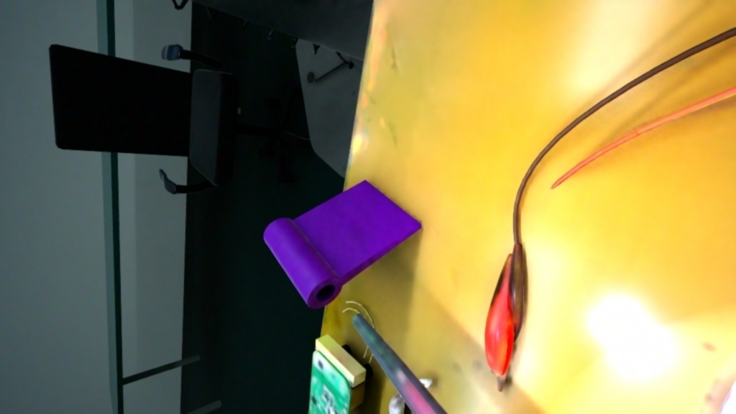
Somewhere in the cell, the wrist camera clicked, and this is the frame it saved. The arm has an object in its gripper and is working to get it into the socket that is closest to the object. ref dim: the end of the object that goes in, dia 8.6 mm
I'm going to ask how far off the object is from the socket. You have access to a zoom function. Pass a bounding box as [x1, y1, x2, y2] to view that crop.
[260, 240, 400, 380]
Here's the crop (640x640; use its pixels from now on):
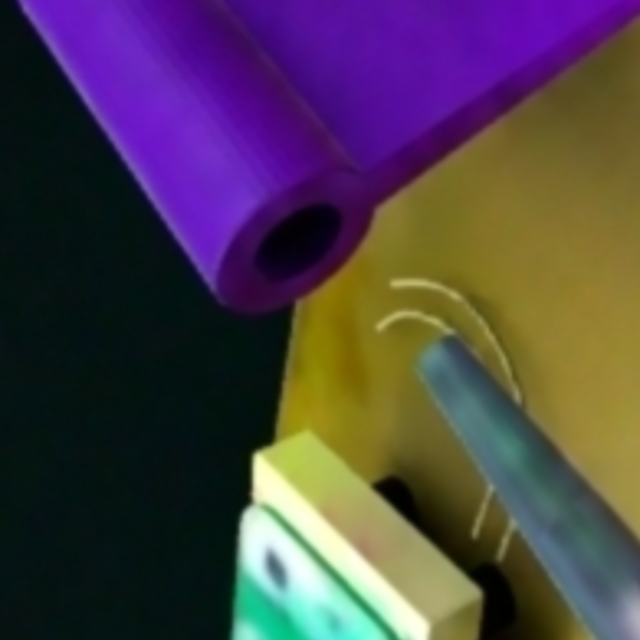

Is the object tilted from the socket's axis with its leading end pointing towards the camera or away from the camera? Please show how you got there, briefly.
Leading end at [436, 352]
20 mm back along its center line: [566, 521]
If it were straight, that would be at [562, 514]
The difference has a component of 9.2 px away from the camera
At about 3.84 px/mm, that's 9.2 / 3.84 = 2.4 mm
Its rear end leans asin(2.4 / 20) = 7° that way, so its leading end points towards the camera
Final answer: towards

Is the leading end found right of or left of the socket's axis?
right

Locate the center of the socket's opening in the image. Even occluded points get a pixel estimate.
[298, 243]

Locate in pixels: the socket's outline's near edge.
[280, 221]

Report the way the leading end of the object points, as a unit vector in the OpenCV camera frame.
[-0.61, -0.59, 0.53]

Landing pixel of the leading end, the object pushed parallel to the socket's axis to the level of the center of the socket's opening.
[327, 211]
